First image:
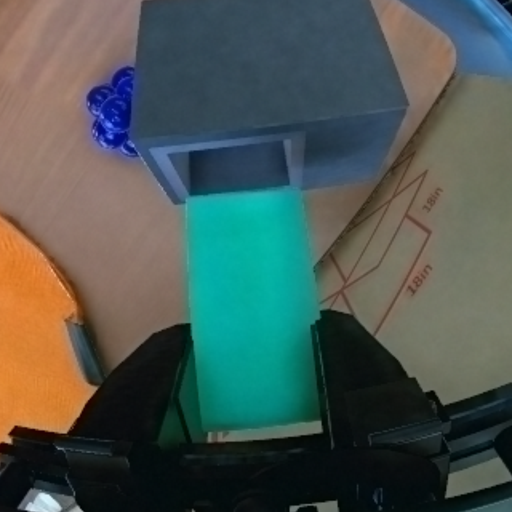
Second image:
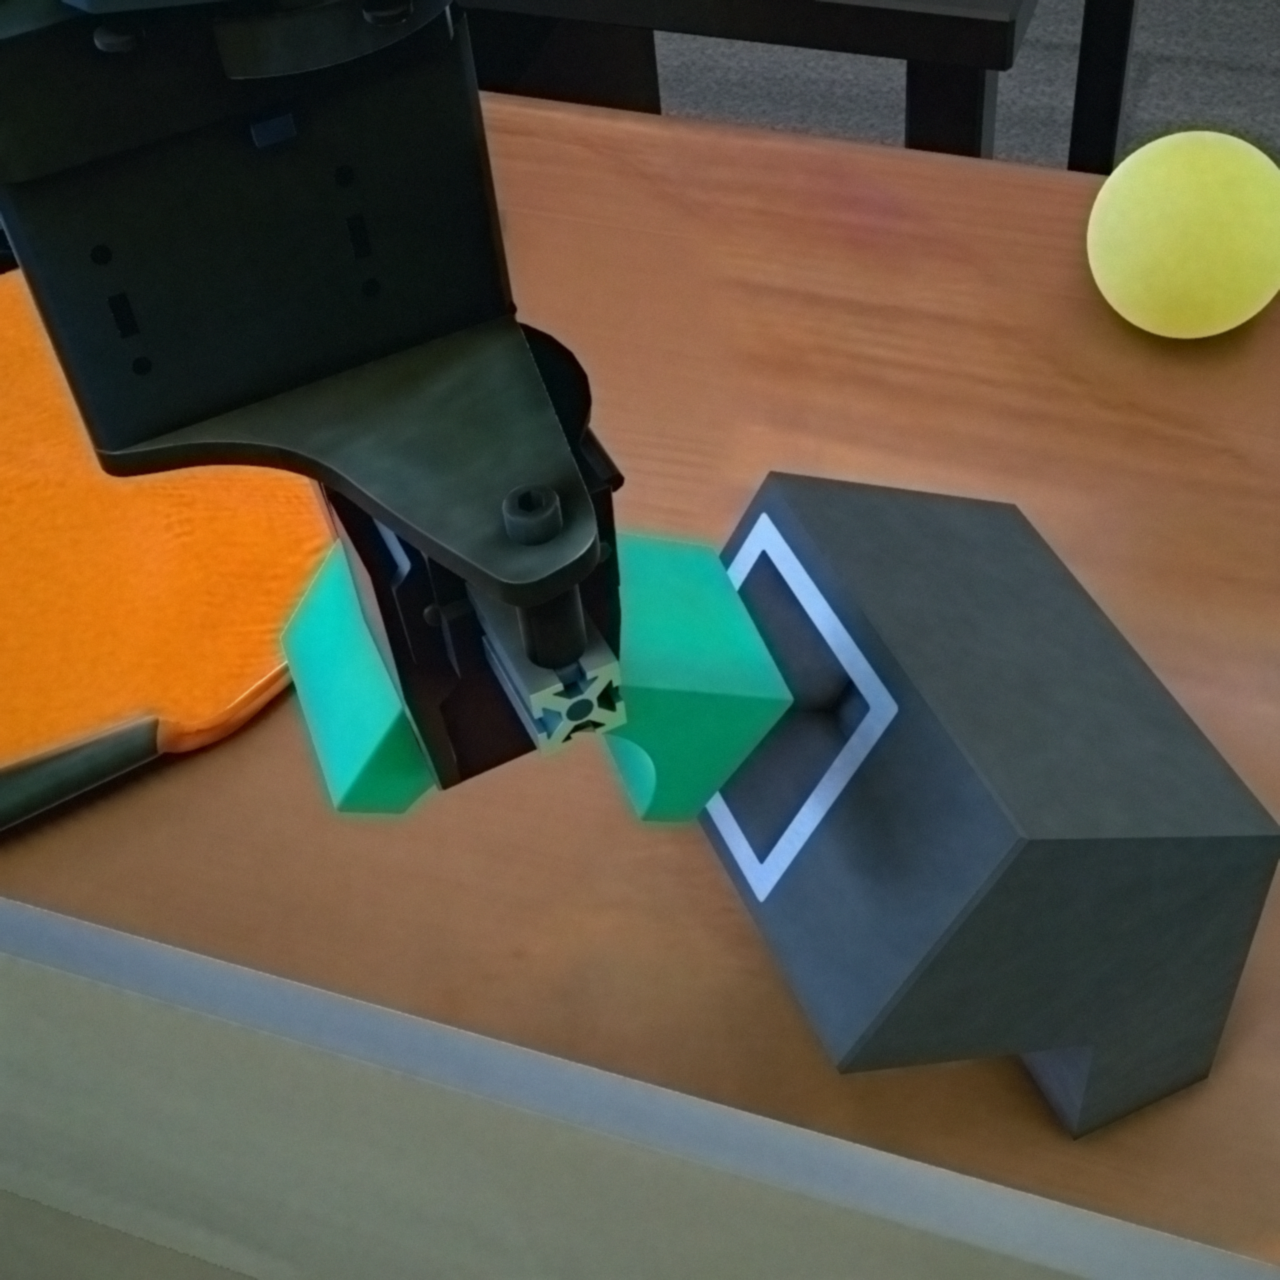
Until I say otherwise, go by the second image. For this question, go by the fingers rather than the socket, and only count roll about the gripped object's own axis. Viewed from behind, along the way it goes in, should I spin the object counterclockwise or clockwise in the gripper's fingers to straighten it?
counterclockwise
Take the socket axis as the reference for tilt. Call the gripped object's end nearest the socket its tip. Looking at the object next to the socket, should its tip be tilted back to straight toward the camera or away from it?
Its tip should be tilted back toward the camera.
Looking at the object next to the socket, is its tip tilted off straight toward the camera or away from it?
Its tip is tilted off away from the camera.
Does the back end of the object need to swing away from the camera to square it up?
Yes
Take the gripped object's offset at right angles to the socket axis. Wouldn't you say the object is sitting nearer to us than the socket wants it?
Yes
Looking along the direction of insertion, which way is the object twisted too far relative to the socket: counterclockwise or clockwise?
clockwise
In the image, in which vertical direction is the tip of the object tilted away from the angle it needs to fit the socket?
Down
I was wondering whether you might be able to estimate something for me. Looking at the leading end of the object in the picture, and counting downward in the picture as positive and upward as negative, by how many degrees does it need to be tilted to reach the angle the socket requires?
-2°
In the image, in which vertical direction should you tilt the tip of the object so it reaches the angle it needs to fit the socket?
Up
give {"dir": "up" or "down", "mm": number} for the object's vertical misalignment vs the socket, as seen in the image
{"dir": "up", "mm": 2.9}
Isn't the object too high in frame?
Yes
